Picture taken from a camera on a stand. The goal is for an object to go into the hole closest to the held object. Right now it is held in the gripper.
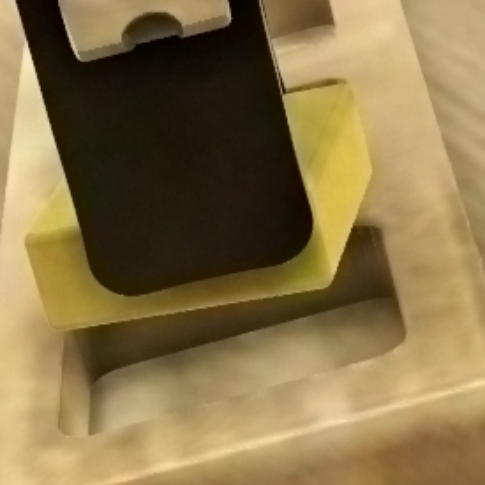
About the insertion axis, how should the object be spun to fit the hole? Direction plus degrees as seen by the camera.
CCW 11°
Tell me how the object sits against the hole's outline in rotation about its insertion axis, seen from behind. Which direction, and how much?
Clockwise, 11 degrees
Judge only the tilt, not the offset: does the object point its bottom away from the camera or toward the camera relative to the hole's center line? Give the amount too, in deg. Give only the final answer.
Toward, 2°
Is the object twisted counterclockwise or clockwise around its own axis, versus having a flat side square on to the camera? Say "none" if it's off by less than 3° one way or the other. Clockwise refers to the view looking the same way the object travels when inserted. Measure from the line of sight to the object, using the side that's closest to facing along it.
Clockwise
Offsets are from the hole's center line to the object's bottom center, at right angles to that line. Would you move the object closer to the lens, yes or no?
Yes
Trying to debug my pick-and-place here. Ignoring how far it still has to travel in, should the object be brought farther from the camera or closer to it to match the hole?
Closer
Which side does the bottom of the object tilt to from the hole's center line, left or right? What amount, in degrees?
Left, 2°
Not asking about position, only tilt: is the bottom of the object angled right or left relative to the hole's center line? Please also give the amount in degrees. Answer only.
Left, 2°
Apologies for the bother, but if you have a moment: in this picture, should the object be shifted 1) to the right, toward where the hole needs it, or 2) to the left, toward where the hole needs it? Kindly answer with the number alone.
2
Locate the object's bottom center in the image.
[216, 253]
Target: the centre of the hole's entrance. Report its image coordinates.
[225, 324]
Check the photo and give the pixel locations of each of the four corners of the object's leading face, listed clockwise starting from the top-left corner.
[114, 221], [375, 174], [333, 290], [47, 336]
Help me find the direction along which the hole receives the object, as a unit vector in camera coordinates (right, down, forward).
[0.31, 0.87, 0.37]
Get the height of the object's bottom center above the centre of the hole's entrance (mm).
7.6 mm
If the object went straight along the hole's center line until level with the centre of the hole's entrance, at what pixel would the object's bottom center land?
[237, 317]
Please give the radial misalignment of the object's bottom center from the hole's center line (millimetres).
1.6 mm
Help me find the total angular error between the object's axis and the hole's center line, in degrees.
3°
